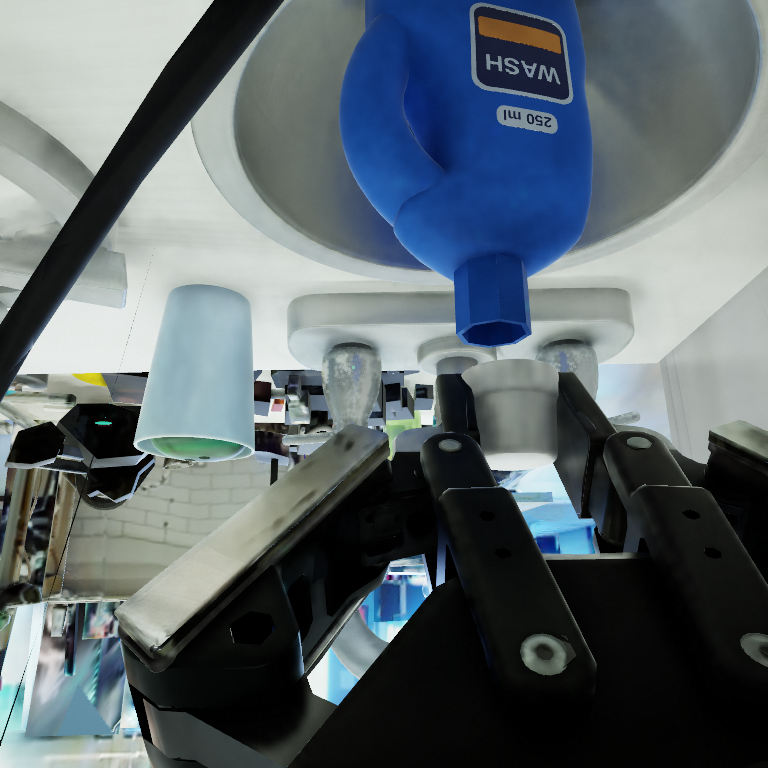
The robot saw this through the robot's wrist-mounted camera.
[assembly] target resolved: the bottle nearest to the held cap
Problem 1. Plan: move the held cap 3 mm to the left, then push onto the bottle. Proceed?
Yes. It's already straight, so go ahead.

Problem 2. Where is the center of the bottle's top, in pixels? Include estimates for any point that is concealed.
[493, 334]

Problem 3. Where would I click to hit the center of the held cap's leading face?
[508, 376]

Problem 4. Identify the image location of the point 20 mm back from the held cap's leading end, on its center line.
[513, 450]

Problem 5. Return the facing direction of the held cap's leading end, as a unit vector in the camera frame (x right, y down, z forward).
[0.00, -0.94, 0.34]

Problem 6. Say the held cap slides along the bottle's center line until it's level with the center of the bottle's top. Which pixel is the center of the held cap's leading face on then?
[505, 333]

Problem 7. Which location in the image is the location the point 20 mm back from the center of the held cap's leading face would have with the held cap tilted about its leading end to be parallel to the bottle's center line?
[513, 451]

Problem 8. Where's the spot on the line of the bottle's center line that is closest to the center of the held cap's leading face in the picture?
[496, 376]

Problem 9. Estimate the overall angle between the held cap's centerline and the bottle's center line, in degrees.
2 degrees
